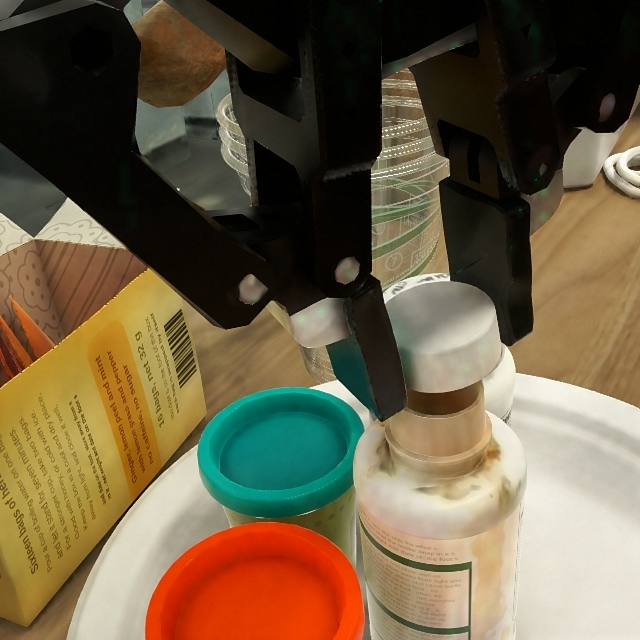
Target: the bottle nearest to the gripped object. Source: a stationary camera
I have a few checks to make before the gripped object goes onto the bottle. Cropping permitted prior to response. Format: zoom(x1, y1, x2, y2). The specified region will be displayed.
zoom(360, 300, 520, 460)
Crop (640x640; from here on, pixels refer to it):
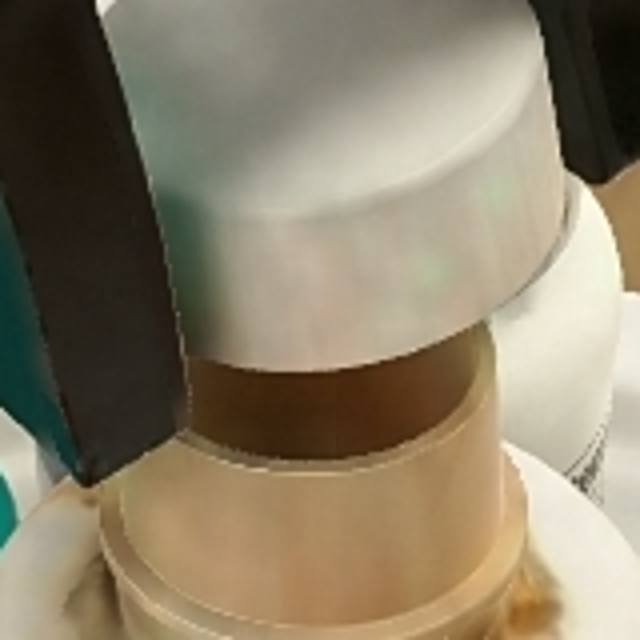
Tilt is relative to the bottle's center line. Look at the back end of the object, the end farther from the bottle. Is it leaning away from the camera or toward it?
Toward it
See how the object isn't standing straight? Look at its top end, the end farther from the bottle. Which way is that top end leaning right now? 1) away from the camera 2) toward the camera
2
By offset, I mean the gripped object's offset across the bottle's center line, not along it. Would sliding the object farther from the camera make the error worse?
Yes
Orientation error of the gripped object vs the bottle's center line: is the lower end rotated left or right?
right
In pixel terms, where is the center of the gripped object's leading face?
[322, 214]
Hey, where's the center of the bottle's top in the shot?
[308, 352]
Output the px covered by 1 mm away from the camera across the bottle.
10.5
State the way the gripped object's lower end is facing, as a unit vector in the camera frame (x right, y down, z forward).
[0.22, 0.79, 0.57]
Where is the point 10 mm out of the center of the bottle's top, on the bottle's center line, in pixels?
[307, 210]
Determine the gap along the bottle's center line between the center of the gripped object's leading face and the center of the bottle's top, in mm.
7.8 mm
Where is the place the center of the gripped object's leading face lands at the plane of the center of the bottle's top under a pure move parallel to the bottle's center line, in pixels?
[322, 323]
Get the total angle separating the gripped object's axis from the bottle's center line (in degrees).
8°
